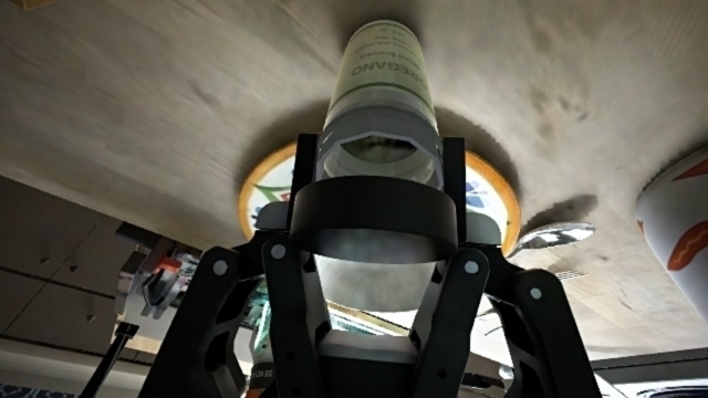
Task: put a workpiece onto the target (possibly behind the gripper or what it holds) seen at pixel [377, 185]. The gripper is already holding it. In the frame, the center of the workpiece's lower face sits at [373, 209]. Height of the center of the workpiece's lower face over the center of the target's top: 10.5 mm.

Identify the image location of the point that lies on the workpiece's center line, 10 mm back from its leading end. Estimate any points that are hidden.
[371, 239]

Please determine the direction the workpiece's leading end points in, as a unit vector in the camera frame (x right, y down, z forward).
[0.09, -0.92, 0.37]

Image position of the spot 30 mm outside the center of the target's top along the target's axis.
[372, 261]

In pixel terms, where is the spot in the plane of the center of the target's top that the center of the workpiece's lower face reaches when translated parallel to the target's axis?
[375, 186]

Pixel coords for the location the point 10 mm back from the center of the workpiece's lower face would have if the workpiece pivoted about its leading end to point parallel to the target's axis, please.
[371, 234]

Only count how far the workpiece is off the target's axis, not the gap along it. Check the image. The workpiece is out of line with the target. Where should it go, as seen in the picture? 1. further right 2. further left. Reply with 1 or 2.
1

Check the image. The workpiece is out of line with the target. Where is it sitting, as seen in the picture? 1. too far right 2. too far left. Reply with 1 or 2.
2

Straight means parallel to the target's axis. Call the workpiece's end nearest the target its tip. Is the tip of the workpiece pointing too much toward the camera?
Yes

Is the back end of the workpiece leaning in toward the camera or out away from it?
away

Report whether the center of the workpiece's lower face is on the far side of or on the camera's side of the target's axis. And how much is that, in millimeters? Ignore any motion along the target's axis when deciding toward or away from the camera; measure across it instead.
far side, 0.5 mm
